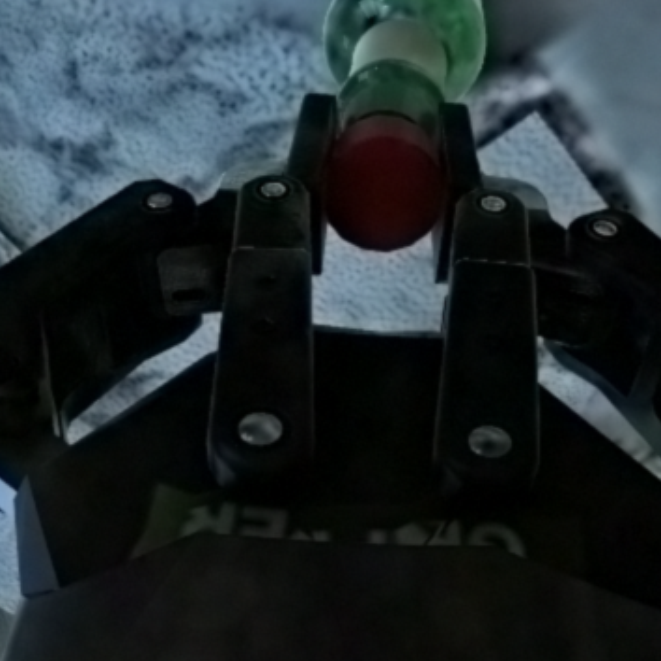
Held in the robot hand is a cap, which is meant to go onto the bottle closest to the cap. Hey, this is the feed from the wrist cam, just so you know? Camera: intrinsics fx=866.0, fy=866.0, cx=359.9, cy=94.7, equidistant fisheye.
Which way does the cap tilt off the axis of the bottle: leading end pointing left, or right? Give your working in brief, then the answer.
Leading end at (383, 169)
10 mm back along its center line: (382, 187)
If it were straight, that would be at (379, 190)
The difference has a component of 2.6 px right
At about 5.19 px/mm, that's 2.6 / 5.19 = 0.5 mm
Its rear end leans asin(0.5 / 10) = 3° that way, so its leading end points left
=> Left
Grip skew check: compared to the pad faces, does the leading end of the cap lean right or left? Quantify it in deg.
0°
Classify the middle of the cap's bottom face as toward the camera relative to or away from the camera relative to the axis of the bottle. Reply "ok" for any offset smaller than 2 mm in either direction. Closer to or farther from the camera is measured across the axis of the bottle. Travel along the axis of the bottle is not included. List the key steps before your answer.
Leading end at (383, 169), bottle at (385, 150)
Gap along the axis ≈ 1.6 mm
Pushed straight on, it lands at (383, 166)
Its miss has a component of 15.7 px away from the camera
Scale that way ≈ 4.49 px/mm
Offset = 15.7 / 4.49 = 3.5 mm
=> Away
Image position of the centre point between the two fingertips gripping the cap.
(383, 136)
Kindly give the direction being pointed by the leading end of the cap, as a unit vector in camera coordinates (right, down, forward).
[0.04, -0.26, 0.96]
